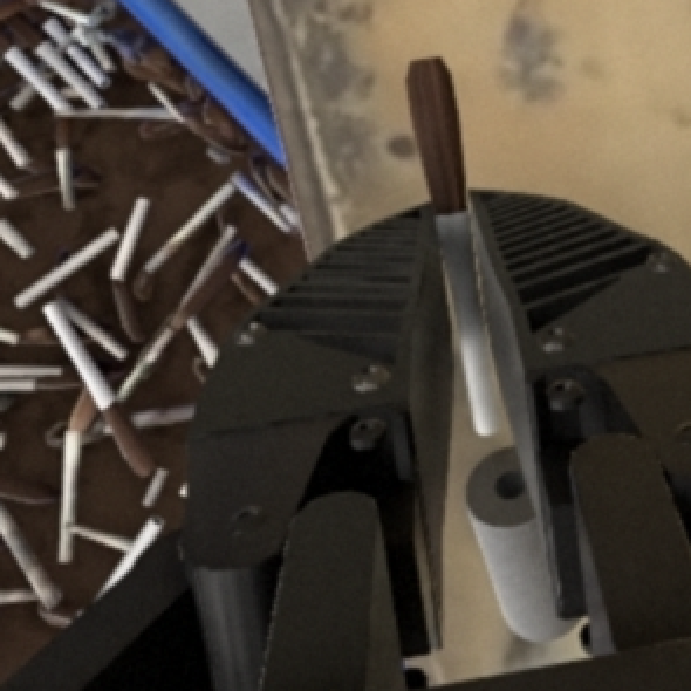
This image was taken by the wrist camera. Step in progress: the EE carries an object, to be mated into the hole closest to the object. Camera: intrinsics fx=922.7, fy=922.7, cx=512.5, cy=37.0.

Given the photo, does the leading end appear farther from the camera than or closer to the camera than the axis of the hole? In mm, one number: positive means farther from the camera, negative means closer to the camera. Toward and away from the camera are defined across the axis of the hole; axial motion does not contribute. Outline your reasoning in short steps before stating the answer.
Leading end at x=488, y=427, hole at x=510, y=484
Gap along the axis ≈ 10.8 mm
Pushed straight in, it lands at x=501, y=469
Its miss has a component of 17.6 px farther from the camera
Scale that way ≈ 4.75 px/mm
Offset = 17.6 / 4.75 = 3.7 mm
Answer: 3.7
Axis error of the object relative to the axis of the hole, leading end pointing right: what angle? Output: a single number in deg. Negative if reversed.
-6
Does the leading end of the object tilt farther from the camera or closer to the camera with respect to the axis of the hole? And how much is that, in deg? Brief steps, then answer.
Leading end at x=488, y=427
50 mm back along its center line: x=441, y=154
If it were straight, that would be at x=415, y=192
The difference has a component of 37.5 px farther from the camera
At about 3.42 px/mm, that's 37.5 / 3.42 = 11.0 mm
Its tail end leans asin(11.0 / 50) = 13° that way, so its leading end points closer to the camera
Answer: Closer, 13°
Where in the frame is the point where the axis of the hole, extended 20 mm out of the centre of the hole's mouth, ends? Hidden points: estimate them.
x=485, y=403
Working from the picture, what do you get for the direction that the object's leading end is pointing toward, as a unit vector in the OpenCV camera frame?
[0.15, 0.97, 0.20]
